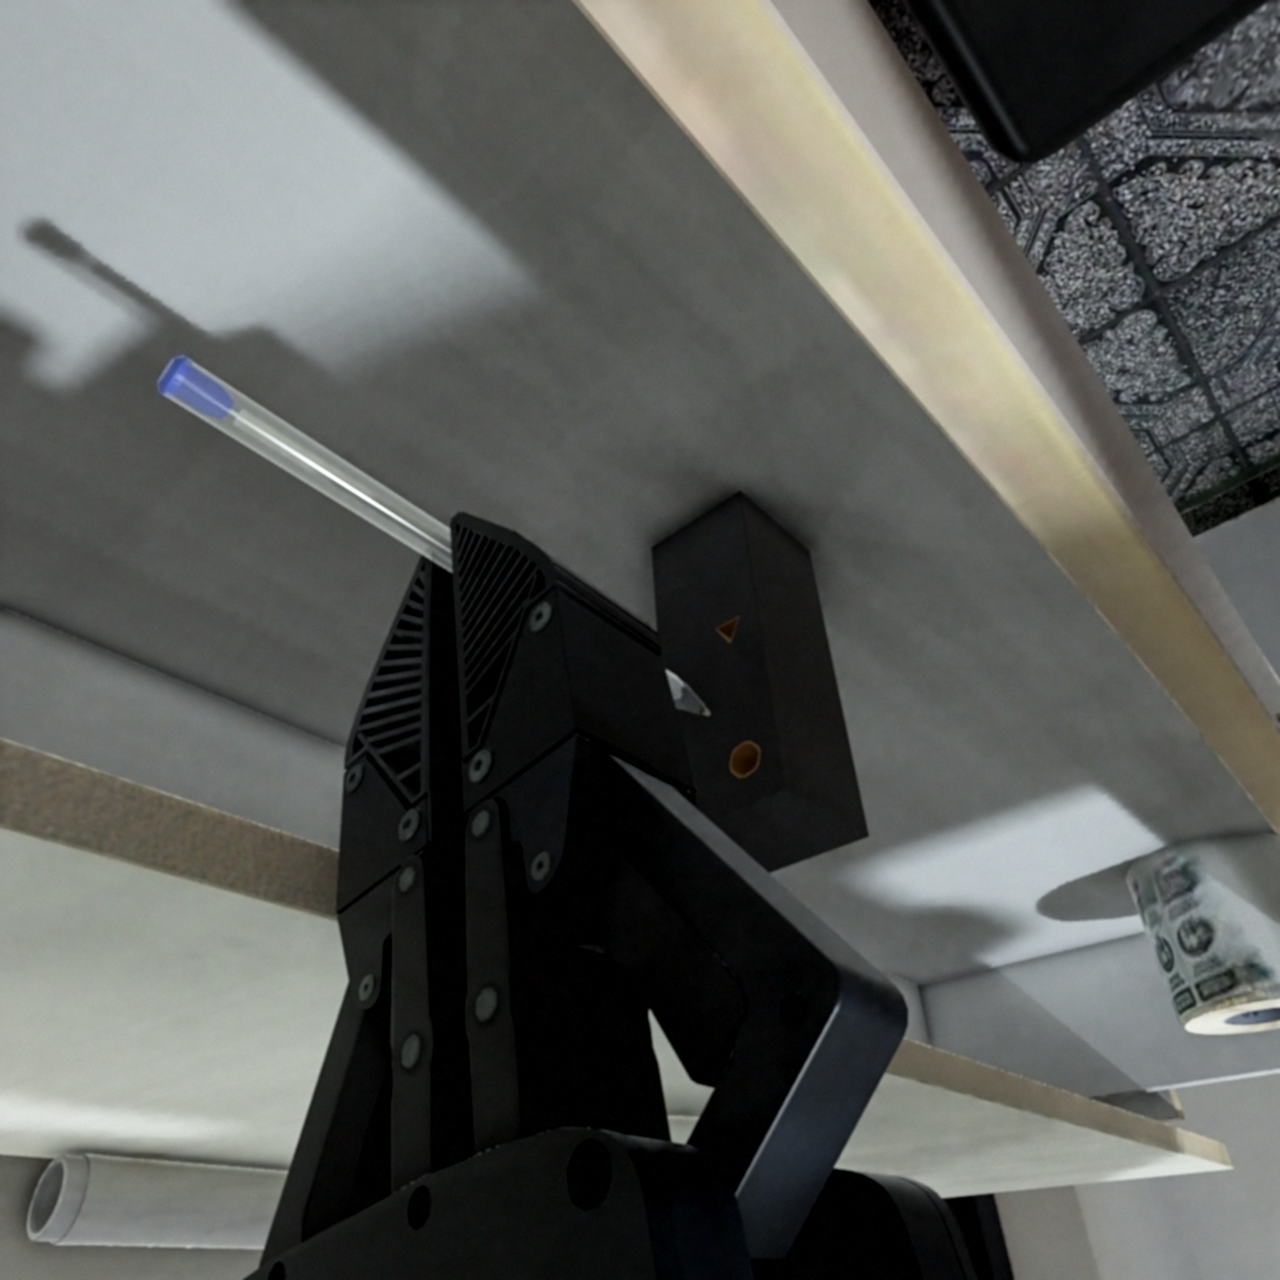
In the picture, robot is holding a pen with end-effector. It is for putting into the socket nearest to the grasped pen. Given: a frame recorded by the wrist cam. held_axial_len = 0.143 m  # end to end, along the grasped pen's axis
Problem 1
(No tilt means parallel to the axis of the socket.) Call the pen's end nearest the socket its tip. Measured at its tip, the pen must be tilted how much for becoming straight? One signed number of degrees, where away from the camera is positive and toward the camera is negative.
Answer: +2°
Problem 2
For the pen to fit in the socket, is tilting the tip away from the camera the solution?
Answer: Yes
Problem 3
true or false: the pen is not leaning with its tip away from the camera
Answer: true
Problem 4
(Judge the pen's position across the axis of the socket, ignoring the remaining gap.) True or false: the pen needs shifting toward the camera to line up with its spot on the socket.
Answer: True
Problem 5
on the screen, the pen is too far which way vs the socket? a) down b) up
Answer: b
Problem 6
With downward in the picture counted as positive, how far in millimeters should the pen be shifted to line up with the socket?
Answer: +5 mm
